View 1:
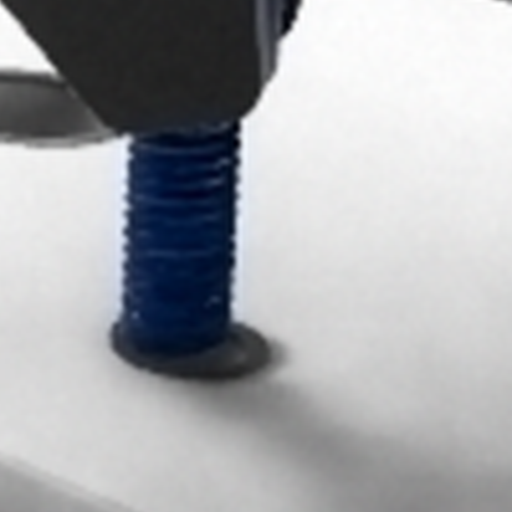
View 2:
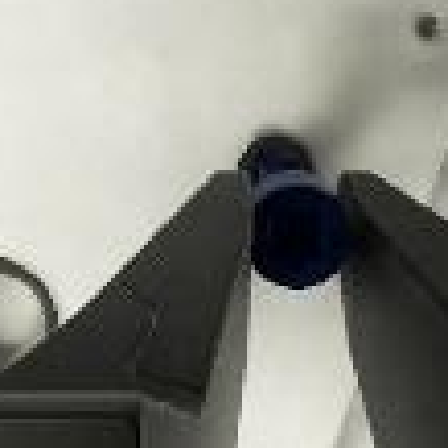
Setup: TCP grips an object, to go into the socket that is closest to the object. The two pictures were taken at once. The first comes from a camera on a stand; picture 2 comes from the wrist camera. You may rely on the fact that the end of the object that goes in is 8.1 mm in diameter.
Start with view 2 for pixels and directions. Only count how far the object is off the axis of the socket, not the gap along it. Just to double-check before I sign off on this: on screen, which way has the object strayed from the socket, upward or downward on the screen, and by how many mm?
Downward, 0.9 mm
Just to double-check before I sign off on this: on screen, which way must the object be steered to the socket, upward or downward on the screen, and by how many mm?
Upward, 0.9 mm
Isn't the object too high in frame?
No
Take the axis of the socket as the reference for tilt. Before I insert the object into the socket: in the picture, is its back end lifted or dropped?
Dropped
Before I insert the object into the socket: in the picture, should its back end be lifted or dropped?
Lifted
